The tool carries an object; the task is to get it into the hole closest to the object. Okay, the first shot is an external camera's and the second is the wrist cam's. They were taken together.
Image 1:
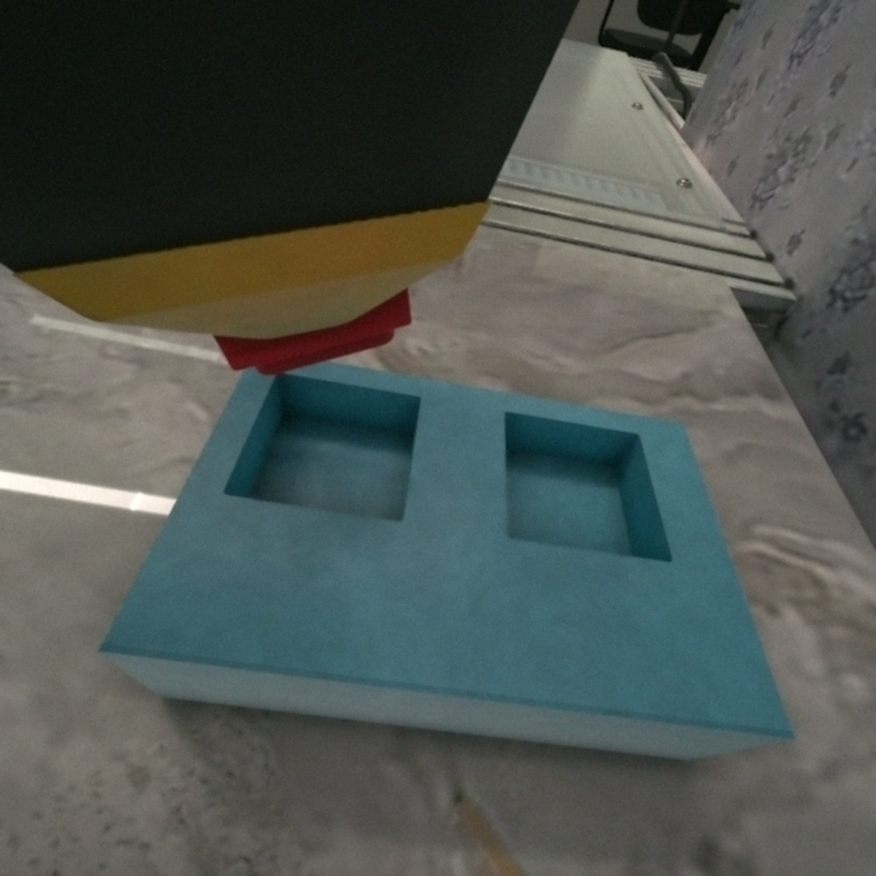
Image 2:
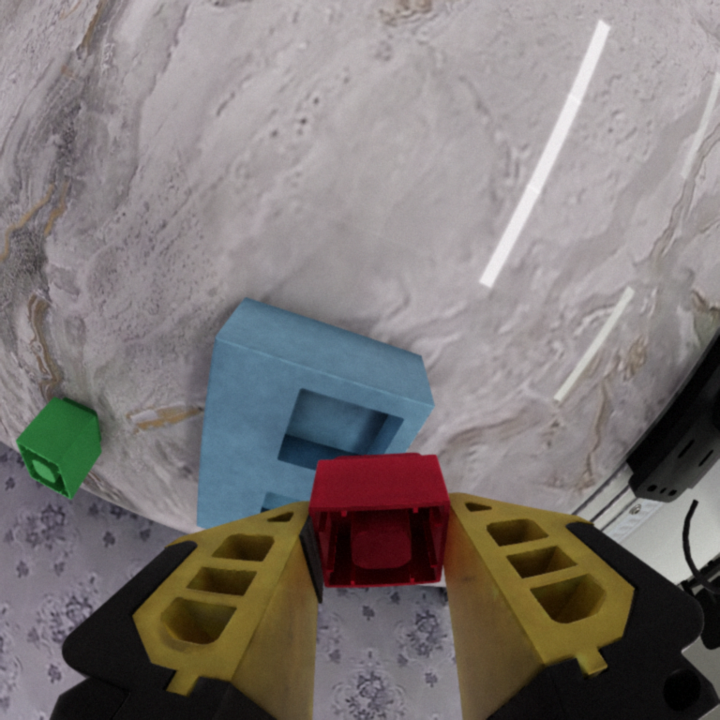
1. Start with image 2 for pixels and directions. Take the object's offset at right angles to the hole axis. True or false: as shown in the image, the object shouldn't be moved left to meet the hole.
False

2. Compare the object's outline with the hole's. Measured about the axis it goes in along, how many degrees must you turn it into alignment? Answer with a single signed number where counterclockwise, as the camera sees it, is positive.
-24 degrees

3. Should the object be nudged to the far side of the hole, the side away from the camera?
Yes

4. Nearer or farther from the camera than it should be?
nearer

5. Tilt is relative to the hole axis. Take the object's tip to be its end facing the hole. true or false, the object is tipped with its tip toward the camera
false

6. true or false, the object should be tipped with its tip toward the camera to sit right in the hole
true
